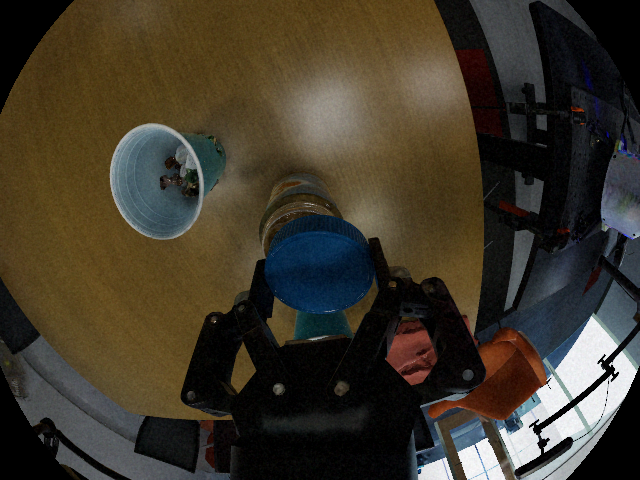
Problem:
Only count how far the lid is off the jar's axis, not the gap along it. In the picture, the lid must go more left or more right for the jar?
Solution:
More left
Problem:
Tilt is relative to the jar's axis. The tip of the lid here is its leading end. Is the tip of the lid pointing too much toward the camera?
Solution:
Yes
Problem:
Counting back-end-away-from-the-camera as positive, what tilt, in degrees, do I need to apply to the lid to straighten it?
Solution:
-5 degrees
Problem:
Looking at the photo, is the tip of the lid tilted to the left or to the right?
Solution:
To the right.
